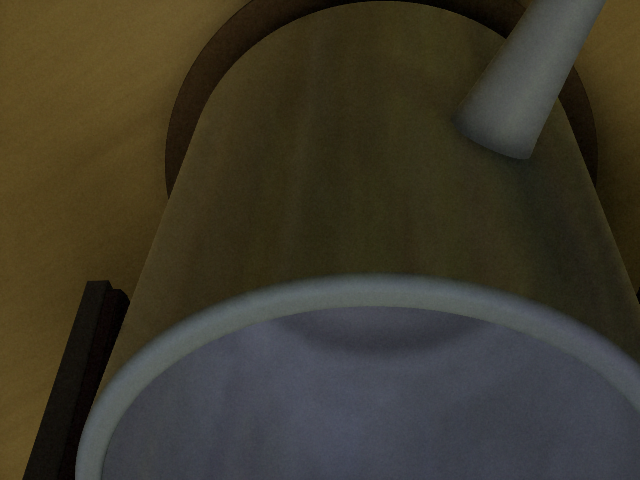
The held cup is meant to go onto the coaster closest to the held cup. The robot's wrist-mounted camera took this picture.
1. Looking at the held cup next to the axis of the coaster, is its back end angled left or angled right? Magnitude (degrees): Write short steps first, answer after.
Leading end at (379, 192)
50 mm back along its center line: (378, 328)
If it were straight, that would be at (383, 309)
The difference has a component of 5.3 px left
At about 5.96 px/mm, that's 5.3 / 5.96 = 0.9 mm
Its back end leans asin(0.9 / 50) = 1° that way, so its leading end points right
Final answer: left, 1°

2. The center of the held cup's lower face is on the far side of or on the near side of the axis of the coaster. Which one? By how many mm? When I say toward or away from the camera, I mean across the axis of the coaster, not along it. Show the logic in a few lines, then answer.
Leading end at (379, 192), coaster at (377, 186)
Gap along the axis ≈ 5.5 mm
Pushed straight on, it lands at (378, 183)
Its miss has a component of 3.5 px to the near side
Scale that way ≈ 3.98 px/mm
Offset = 3.5 / 3.98 = 0.9 mm
Final answer: near side, 0.9 mm

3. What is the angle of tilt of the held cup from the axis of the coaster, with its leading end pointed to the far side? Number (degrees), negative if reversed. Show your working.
Leading end at (379, 192)
50 mm back along its center line: (378, 328)
If it were straight, that would be at (383, 309)
The difference has a component of 19.2 px to the far side
At about 5.04 px/mm, that's 19.2 / 5.04 = 3.8 mm
Its back end leans asin(3.8 / 50) = 4° that way, so its leading end points to the near side
Final answer: -4

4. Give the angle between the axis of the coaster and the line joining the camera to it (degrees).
23°

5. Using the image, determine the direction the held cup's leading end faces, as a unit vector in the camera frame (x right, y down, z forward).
[0.07, -0.51, 0.85]

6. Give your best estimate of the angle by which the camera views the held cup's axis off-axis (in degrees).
27°

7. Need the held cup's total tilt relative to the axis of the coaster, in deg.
4°
